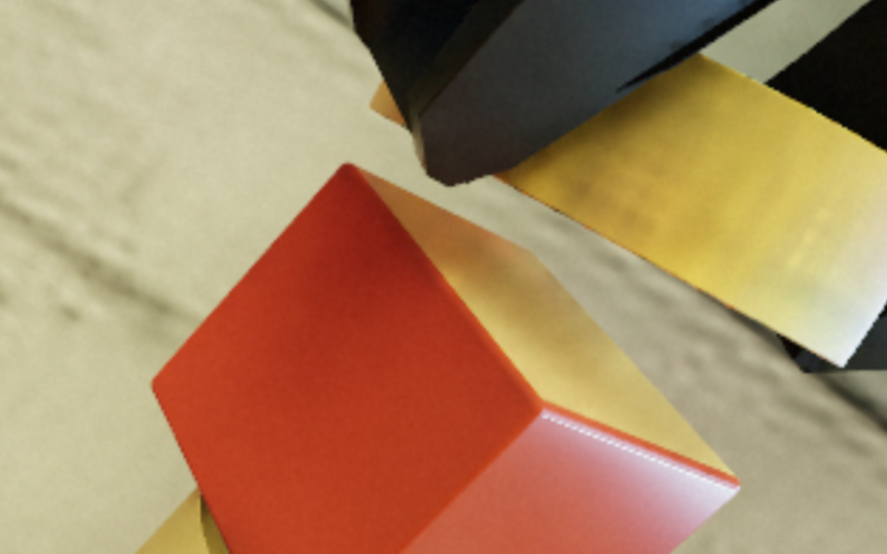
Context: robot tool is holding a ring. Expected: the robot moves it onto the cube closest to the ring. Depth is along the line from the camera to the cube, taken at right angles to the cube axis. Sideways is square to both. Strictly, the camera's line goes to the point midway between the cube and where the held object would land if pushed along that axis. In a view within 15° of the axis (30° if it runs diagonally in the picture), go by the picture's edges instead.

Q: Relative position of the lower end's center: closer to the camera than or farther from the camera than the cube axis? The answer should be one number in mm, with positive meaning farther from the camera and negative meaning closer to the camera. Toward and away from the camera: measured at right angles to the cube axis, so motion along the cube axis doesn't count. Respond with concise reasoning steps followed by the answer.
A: Lower end at (584, 226), cube at (536, 313)
Gap along the axis ≈ 8.3 mm
Pushed straight on, it lands at (518, 293)
Its miss has a component of 2.6 px farther from the camera
Scale that way ≈ 2.56 px/mm
Offset = 2.6 / 2.56 = 1.0 mm
=> 1.0

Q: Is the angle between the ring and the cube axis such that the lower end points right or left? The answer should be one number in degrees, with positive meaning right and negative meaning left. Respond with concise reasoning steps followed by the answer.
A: Lower end at (584, 226)
10 mm back along its center line: (643, 126)
If it were straight, that would be at (667, 141)
The difference has a component of 28.5 px left
At about 13.08 px/mm, that's 28.5 / 13.08 = 2.2 mm
Its top leans asin(2.2 / 10) = 13° that way, so its lower end points right
=> 13

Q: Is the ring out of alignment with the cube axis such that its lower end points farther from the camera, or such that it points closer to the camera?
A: closer
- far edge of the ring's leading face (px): (592, 231)
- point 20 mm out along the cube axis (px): (704, 144)
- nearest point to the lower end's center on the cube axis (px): (603, 245)
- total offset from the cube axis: 2.3 mm
